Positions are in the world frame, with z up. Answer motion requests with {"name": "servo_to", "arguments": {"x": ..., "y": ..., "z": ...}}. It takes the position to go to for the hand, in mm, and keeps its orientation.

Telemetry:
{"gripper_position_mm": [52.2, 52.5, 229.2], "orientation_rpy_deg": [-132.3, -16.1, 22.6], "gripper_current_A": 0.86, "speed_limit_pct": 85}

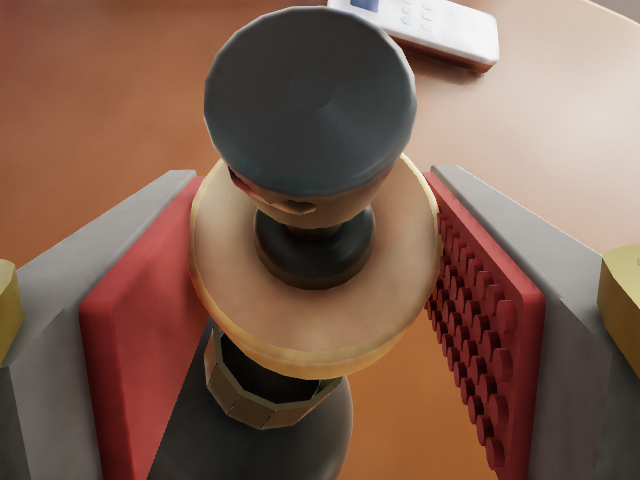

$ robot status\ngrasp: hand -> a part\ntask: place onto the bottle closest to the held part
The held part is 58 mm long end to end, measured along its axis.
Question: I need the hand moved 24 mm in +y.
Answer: {"name": "servo_to", "arguments": {"x": 52.2, "y": 76.5, "z": 229.2}}
